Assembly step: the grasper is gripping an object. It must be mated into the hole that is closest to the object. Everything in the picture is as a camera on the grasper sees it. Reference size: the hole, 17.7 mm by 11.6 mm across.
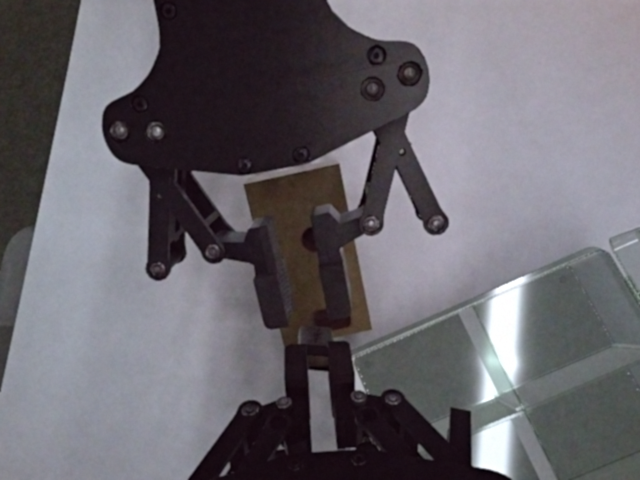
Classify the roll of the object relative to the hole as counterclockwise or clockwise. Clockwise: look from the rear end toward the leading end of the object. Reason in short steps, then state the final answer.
Across its leading end, its midline runs from (298, 332) to (331, 335)
Matched to the hole, that would run from (299, 337) to (331, 330)
So it's rolled about 19° clockwise
So: clockwise
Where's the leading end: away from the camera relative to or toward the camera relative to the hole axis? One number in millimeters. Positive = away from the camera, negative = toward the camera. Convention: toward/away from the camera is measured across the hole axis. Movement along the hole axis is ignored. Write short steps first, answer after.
Leading end at (315, 334), hole at (331, 319)
Gap along the axis ≈ 33.2 mm
Pushed straight in, it lands at (312, 303)
Its miss has a component of 18.4 px toward the camera
Scale that way ≈ 1.98 px/mm
Offset = 18.4 / 1.98 = 9.3 mm
So: -9.3
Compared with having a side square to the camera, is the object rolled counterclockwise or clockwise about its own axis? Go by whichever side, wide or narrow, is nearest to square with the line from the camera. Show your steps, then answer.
Across its leading end, its midline runs from (298, 332) to (331, 335)
Square to the camera, that would run from (298, 336) to (331, 332)
So it's rolled about 12° clockwise
So: clockwise
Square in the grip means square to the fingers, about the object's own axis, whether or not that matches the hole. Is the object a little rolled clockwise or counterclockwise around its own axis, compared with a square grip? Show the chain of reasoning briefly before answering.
Across its leading end, its midline runs from (298, 332) to (331, 335)
Square in the fingers, that would run from (298, 335) to (331, 333)
So it's rolled about 10° clockwise
So: clockwise
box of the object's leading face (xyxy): [297, 324, 333, 344]
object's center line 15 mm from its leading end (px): (317, 352)
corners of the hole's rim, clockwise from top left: (311, 311), (347, 304), (352, 326), (316, 334)
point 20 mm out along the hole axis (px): (335, 338)
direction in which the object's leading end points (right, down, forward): [-0.05, -0.26, 0.96]
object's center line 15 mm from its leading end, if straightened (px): (317, 352)
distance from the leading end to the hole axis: 12.3 mm
